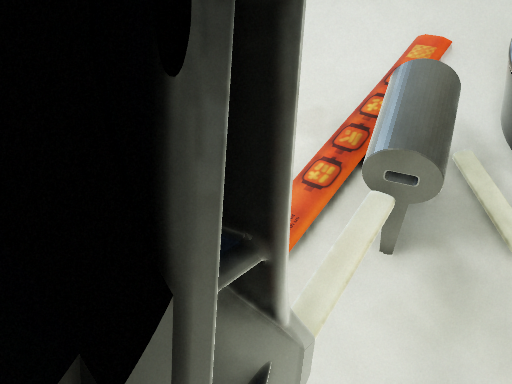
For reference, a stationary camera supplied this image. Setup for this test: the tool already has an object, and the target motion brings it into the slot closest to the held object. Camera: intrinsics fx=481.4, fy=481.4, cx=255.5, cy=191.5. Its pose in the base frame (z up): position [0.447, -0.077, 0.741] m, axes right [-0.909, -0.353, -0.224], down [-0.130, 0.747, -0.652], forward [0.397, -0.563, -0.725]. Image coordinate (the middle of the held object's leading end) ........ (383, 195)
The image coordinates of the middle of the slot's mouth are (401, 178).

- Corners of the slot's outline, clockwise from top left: (385, 170), (418, 176), (416, 186), (384, 179)
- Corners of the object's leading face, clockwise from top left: (372, 187), (397, 196), (395, 204), (370, 195)
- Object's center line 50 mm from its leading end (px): (317, 299)
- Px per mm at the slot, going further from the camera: 1.9
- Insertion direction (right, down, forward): [0.35, -0.75, 0.56]
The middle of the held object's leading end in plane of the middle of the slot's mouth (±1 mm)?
No
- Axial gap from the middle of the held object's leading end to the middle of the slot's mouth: 8.0 mm
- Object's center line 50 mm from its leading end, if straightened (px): (347, 329)
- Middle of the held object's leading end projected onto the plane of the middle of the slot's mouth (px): (388, 178)
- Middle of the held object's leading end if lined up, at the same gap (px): (396, 195)
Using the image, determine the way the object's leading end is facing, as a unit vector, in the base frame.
[-0.16, -0.96, -0.21]
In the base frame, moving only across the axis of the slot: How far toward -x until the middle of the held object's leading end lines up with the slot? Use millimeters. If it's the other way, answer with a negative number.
4.3
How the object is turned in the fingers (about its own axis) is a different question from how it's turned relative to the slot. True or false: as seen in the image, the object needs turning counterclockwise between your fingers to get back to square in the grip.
True
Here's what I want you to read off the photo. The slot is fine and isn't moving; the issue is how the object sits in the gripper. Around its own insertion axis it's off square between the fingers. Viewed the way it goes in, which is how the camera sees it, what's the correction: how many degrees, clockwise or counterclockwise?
6 degrees counterclockwise
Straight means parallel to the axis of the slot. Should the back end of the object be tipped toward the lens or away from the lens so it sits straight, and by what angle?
Away from the lens, 11°
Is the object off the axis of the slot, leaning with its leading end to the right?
Yes
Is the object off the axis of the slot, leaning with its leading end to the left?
No
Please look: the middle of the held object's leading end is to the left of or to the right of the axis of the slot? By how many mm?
Left, 4.1 mm
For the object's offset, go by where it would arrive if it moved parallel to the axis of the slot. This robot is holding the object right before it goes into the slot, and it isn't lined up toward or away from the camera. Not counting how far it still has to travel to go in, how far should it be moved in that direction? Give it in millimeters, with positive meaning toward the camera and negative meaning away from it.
+1.5 mm
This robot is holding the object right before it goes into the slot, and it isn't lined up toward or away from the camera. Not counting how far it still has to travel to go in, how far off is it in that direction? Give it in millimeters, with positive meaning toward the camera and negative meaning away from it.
-1.5 mm
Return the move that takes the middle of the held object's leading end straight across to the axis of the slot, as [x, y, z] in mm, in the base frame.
[-4.3, 0.0, 0.8]
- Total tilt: 15 degrees
